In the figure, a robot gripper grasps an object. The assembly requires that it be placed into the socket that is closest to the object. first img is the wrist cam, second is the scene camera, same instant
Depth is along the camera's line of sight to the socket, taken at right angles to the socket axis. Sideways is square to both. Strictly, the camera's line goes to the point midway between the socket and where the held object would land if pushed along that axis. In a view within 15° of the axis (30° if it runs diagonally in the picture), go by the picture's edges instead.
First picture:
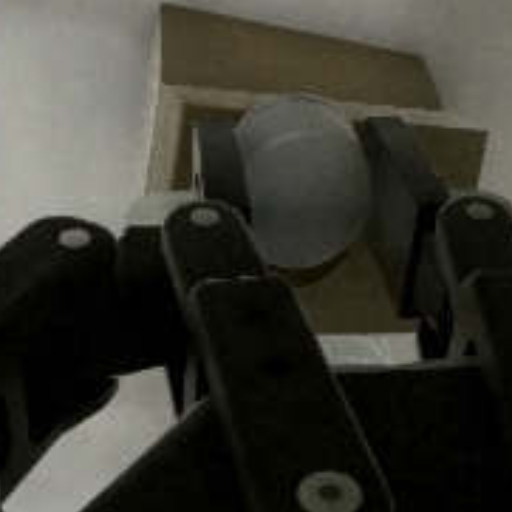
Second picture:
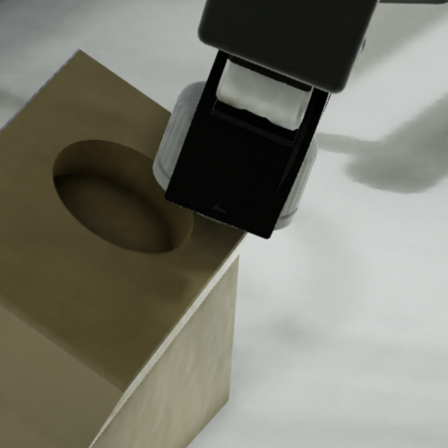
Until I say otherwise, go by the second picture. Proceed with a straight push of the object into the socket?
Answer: No. Swing the object's rear end 10° to the right and 12° nearer to the camera, pivoting on its leading end. Shift the object 16.0 mm to the left and 7.0 mm nearer to the camera. Then guide it straight in.
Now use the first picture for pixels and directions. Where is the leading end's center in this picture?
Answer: [291, 162]
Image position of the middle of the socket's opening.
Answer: [301, 223]
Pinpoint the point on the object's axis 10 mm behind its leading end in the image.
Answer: [298, 185]
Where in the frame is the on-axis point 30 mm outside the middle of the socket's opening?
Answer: [360, 276]
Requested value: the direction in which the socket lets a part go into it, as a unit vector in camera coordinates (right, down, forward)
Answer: [-0.20, -0.16, 0.97]
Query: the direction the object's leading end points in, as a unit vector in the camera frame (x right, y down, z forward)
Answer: [0.02, -0.32, 0.95]
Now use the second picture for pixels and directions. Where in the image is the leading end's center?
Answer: [223, 190]
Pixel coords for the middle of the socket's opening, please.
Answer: [123, 195]
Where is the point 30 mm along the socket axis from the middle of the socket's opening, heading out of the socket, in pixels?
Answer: [185, 91]
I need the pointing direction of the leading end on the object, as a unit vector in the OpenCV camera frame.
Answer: [-0.31, 0.83, 0.46]
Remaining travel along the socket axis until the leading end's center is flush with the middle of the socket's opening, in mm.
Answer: 8.6 mm
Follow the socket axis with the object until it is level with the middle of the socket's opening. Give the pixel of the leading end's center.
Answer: [205, 218]
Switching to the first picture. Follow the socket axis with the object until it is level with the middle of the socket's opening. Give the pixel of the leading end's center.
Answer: [277, 151]
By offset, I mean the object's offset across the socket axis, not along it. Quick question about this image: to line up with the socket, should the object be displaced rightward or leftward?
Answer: It should be displaced rightward.
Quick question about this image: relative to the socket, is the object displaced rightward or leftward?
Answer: It's displaced leftward.
